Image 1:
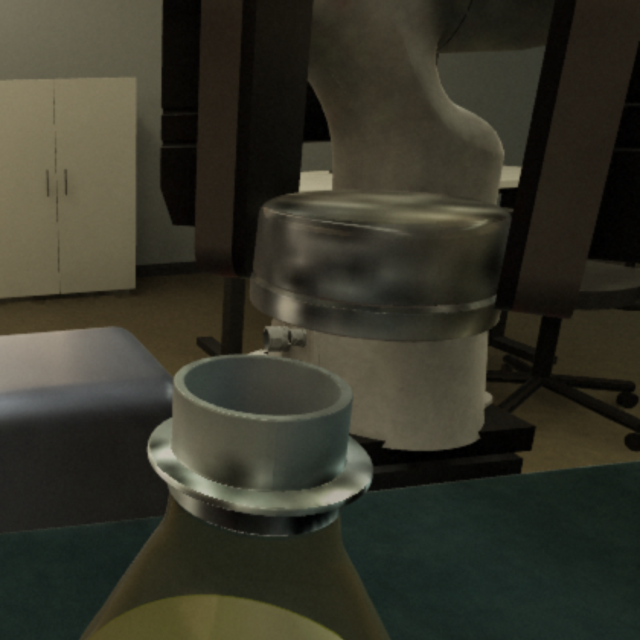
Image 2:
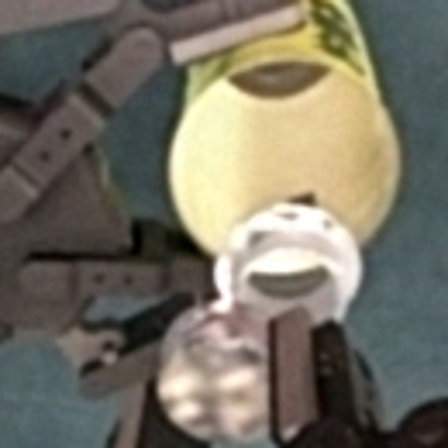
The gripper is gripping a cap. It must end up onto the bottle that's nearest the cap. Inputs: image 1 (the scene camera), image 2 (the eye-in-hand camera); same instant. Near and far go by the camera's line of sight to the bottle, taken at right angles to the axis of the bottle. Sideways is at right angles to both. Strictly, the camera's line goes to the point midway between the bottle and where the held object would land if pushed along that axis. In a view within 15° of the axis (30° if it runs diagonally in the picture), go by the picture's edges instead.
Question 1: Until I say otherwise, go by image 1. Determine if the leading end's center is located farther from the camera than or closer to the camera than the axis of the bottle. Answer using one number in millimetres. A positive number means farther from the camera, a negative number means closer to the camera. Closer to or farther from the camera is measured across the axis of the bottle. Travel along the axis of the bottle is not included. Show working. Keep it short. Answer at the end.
Image 1: leading end at (365, 303), bottle at (260, 381)
Image 2: leading end at (229, 357), bottle at (289, 300)
Let g be the gap along the axis, d the offset away from image 1's camera, and s the offset to the right in image 1
s ≈ 12.4 mm
In image 1 it looks 10.7 mm out along the axis: 0.93 g + 0.36 d - 0.02 s = 10.7
In image 2 it looks -13.1 mm across the axis (right is positive): 0.64 d - 0.77 s = -13.1
Solving: g = 13.9 mm, d = -5.5 mm
Answer: -5.5
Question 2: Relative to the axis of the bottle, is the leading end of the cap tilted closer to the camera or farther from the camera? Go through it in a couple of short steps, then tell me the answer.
If it were straight, the cap would be seen about 76° from end-on
It's seen about 74° from end-on
Its rear end leans 76 - 74 = 2° closer to the camera, so its leading end points farther from the camera
Answer: farther
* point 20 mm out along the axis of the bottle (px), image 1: (268, 244)
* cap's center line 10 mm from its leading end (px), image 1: (376, 223)
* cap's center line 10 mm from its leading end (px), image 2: (227, 387)
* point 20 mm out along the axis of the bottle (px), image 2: (293, 355)
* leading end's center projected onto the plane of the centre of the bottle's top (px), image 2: (230, 319)
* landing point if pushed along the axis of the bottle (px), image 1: (354, 407)
